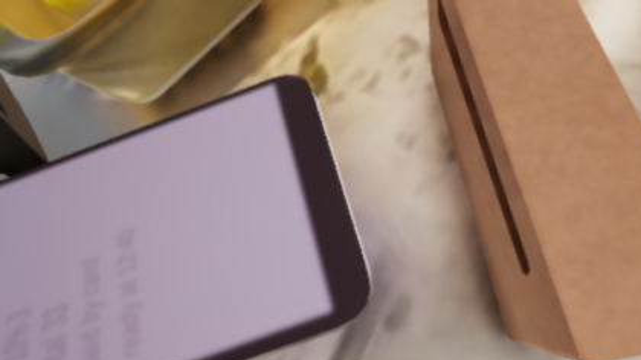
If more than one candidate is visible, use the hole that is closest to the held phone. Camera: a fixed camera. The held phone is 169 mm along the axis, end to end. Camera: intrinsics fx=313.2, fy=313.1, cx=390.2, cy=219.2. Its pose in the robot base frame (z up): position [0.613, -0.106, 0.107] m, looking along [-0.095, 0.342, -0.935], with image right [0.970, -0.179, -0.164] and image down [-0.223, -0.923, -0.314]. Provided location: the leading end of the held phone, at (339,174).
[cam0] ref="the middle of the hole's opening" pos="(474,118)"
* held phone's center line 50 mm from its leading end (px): (163,239)
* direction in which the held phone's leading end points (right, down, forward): [0.94, -0.34, -0.02]
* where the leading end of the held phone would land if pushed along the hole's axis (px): (475,140)

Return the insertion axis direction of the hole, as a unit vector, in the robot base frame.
[1.00, 0.00, 0.00]

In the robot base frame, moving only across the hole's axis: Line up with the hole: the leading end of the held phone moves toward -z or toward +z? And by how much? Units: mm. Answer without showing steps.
+z, 5.5 mm

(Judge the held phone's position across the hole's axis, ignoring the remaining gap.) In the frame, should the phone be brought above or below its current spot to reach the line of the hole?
Above

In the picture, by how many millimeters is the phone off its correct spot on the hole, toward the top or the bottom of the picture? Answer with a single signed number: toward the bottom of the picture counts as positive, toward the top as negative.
+5.2 mm

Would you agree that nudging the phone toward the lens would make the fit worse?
No

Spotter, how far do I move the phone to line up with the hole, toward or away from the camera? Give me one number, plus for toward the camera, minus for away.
+3.2 mm

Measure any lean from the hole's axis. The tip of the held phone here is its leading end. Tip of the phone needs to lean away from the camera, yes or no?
No

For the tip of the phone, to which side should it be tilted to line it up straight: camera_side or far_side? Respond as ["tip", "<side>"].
["tip", "camera_side"]

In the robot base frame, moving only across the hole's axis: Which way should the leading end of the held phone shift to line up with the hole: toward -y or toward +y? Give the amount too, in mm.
+y, 2.7 mm

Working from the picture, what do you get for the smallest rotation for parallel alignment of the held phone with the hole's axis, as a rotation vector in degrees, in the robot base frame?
[0, -2, -8]
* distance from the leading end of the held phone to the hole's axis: 6.1 mm
